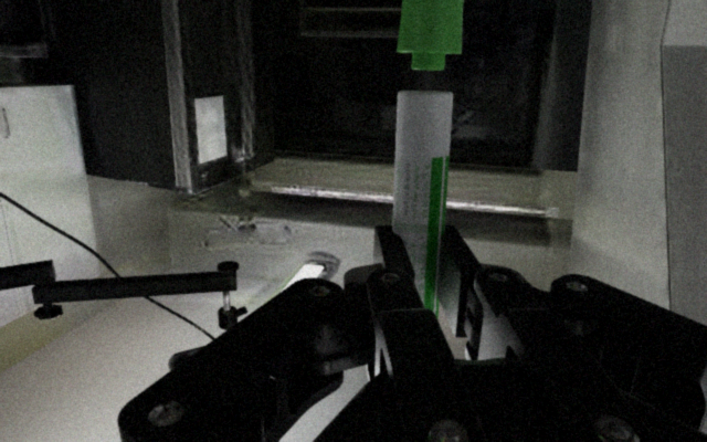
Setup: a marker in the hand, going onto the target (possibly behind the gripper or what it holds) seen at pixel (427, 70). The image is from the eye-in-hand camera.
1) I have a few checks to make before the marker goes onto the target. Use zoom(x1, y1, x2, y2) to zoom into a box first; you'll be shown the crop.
zoom(360, 40, 500, 180)
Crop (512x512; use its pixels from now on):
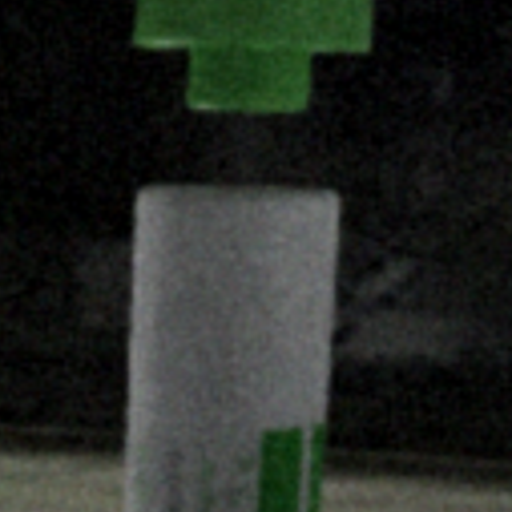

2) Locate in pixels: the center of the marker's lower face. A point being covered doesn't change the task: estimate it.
(238, 188)

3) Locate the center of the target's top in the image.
(246, 110)

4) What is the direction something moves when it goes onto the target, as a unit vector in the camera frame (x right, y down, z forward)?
[0.03, -0.95, -0.30]

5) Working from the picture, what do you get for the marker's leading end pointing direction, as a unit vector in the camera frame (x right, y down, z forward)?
[0.01, -0.96, -0.29]

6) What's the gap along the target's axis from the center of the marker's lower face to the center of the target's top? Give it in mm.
6.3 mm

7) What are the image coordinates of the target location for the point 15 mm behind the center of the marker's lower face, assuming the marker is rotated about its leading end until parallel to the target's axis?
(226, 367)

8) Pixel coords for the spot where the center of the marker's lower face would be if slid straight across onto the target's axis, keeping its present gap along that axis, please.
(241, 191)

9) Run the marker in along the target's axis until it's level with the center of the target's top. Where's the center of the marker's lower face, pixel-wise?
(243, 110)

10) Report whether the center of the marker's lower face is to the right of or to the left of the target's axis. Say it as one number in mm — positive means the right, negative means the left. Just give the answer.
-0.3

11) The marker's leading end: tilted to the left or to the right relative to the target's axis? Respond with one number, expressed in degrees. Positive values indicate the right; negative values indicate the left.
-1.0

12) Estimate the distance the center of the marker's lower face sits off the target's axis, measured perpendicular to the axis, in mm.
4.5
